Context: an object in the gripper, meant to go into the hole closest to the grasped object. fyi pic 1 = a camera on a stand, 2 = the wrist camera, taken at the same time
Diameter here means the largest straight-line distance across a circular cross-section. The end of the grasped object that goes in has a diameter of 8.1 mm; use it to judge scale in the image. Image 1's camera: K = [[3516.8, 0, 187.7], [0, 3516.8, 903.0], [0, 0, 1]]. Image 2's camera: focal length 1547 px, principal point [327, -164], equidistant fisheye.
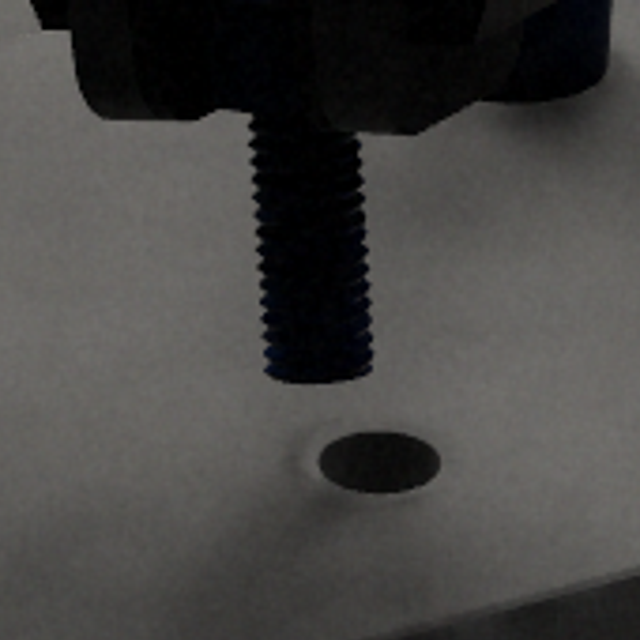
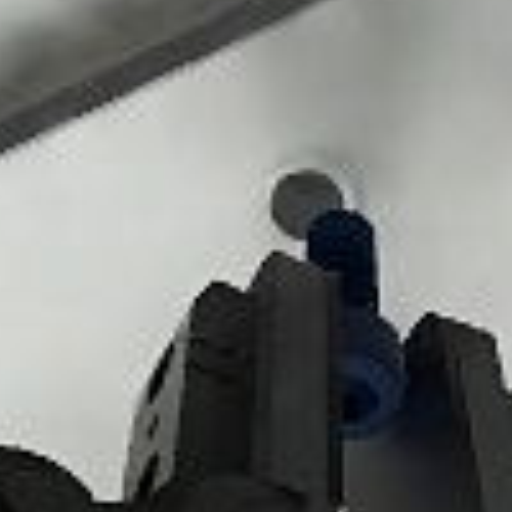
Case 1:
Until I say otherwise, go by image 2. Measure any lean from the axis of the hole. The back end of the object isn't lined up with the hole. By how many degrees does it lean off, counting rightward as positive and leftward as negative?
+7°

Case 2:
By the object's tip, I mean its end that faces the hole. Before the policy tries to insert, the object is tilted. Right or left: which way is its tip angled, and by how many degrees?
Left, 7 degrees

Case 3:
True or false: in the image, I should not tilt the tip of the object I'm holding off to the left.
True

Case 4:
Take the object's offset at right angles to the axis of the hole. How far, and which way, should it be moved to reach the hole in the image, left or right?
5 mm left

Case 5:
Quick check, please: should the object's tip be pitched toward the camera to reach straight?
No

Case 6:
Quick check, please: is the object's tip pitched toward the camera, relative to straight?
Yes
